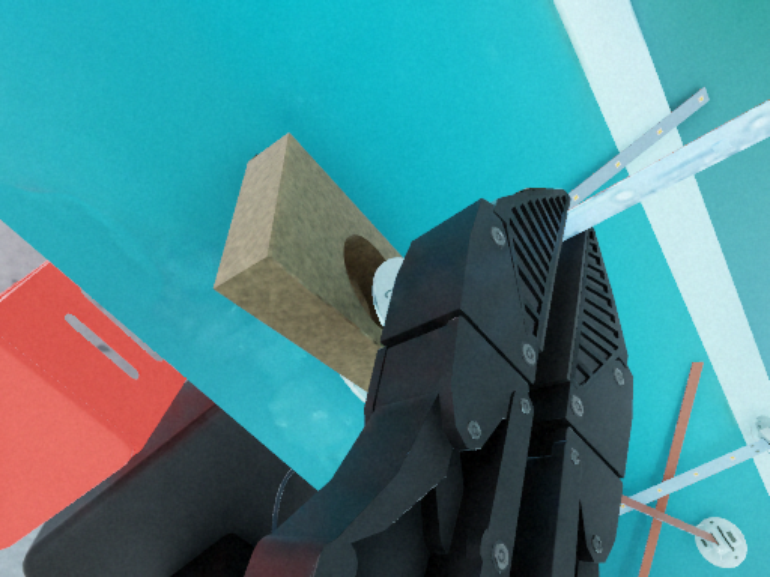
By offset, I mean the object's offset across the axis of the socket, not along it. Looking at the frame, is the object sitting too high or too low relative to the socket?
Too low

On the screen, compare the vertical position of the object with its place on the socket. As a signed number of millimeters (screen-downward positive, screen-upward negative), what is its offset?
+14.2 mm

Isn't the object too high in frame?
No

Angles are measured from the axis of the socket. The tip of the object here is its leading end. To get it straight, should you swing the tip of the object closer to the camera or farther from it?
closer
